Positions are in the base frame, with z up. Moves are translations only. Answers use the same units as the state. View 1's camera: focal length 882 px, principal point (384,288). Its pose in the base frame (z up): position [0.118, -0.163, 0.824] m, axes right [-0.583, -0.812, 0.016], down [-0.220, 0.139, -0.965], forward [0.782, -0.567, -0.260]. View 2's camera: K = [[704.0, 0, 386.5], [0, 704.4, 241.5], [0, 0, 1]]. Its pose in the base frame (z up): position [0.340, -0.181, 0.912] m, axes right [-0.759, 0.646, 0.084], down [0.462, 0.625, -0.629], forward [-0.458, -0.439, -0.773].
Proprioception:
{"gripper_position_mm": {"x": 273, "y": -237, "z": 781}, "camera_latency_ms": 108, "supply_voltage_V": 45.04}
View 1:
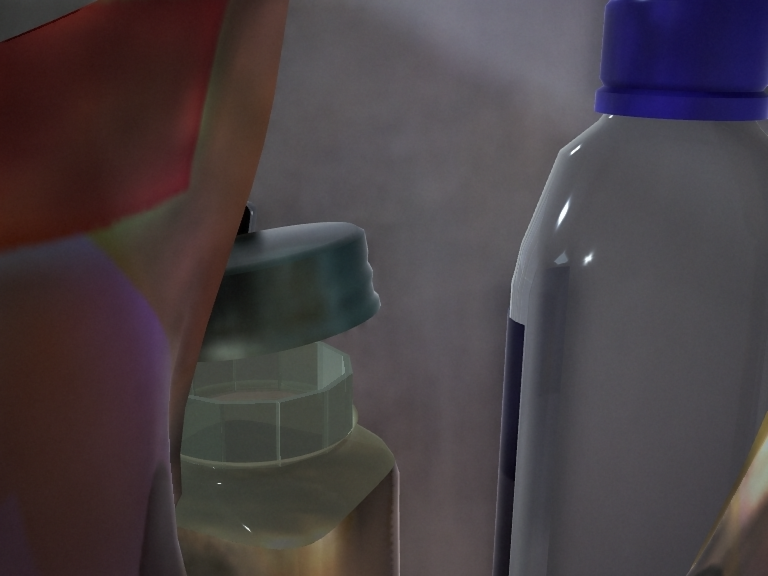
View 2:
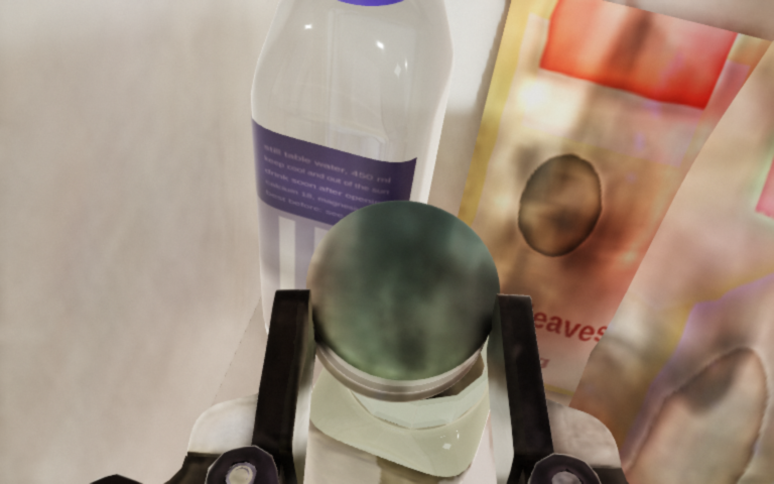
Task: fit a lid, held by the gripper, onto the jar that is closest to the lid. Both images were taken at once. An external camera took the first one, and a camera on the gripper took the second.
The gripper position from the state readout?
{"x": 273, "y": -237, "z": 781}
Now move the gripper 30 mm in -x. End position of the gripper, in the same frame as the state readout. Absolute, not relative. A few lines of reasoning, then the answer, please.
Now at {"x": 273, "y": -237, "z": 781}
Move by {"x": -30, "y": 0, "z": 0}
x: 273 - 30 = 243
y: -237 + 0 = -237
z: 781 + 0 = 781
Final answer: {"x": 243, "y": -237, "z": 781}
